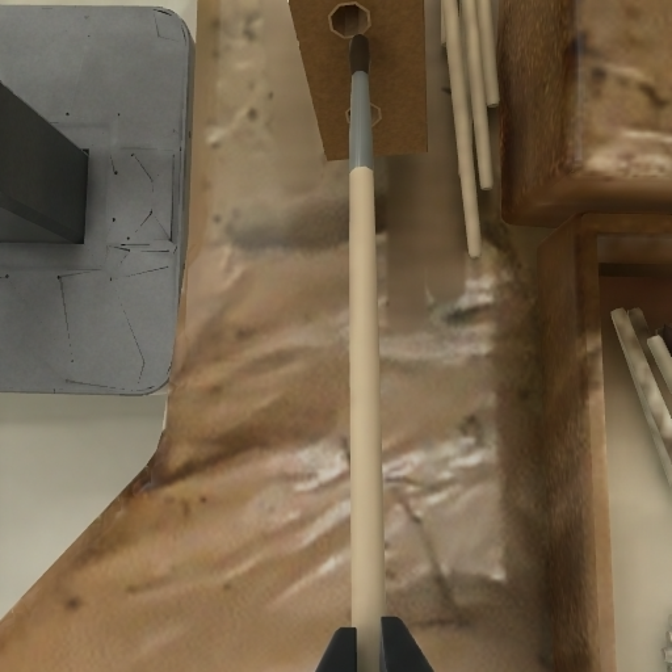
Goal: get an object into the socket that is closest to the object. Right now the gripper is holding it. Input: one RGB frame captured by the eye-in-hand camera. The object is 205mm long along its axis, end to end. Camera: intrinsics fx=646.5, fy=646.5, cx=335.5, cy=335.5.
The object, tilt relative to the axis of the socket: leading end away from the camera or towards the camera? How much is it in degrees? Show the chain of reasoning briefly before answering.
Leading end at [359, 33]
50 mm back along its center line: [361, 165]
If it were straight, that would be at [360, 175]
The difference has a component of 9.7 px towards the camera
At about 2.58 px/mm, that's 9.7 / 2.58 = 3.8 mm
Its tail end leans asin(3.8 / 50) = 4° that way, so its leading end points away from the camera
So: Away, 4°
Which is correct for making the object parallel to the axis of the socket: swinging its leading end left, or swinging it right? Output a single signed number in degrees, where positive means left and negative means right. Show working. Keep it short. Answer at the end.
Leading end at [359, 33]
50 mm back along its center line: [361, 165]
If it were straight, that would be at [360, 175]
The difference has a component of 1.3 px right
At about 4.0 px/mm, that's 1.3 / 4.0 = 0.3 mm
Its tail end leans asin(0.3 / 50) = 0° that way
So: 0
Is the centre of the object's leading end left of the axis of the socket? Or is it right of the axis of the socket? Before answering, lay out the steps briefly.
Leading end at [359, 33], socket at [349, 20]
Gap along the axis ≈ 1.2 mm
Pushed straight in, it lands at [359, 30]
Its miss has a component of 9.6 px right
Scale that way ≈ 3.53 px/mm
Offset = 9.6 / 3.53 = 2.7 mm
So: Right
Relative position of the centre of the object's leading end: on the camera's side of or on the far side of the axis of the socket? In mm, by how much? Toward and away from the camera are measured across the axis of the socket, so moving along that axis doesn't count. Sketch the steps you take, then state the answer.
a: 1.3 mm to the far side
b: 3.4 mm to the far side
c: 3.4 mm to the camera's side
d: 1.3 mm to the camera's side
Leading end at [359, 33], socket at [349, 20]
Gap along the axis ≈ 1.2 mm
Pushed straight in, it lands at [359, 30]
Its miss has a component of 10.2 px away from the camera
Scale that way ≈ 3.0 px/mm
Offset = 10.2 / 3.0 = 3.4 mm
So: b
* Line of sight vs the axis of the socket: 40°
